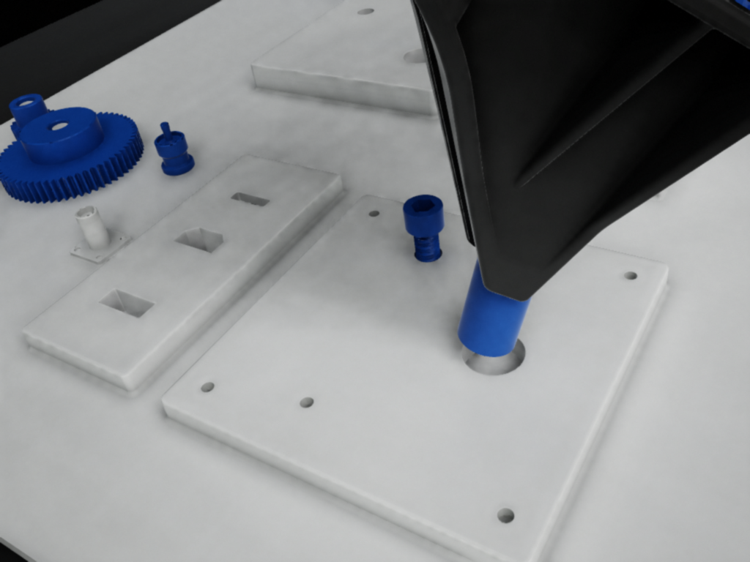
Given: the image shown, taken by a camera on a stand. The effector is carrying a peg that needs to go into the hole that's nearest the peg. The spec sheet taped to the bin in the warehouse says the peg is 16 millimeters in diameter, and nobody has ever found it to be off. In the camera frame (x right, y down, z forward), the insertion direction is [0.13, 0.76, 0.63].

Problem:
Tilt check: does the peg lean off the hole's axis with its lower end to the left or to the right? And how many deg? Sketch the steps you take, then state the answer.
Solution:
Lower end at (486, 337)
10 mm back along its center line: (494, 309)
If it were straight, that would be at (484, 310)
The difference has a component of 9.9 px to the right
At about 3.84 px/mm, that's 9.9 / 3.84 = 2.6 mm
Its top leans asin(2.6 / 10) = 15° that way, so its lower end points to the left
So: 15° left
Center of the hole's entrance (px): (493, 351)
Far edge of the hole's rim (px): (492, 329)
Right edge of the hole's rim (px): (525, 350)
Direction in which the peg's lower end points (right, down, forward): [-0.13, 0.77, 0.62]
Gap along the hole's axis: 5.4 mm
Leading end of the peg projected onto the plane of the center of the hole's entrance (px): (486, 351)
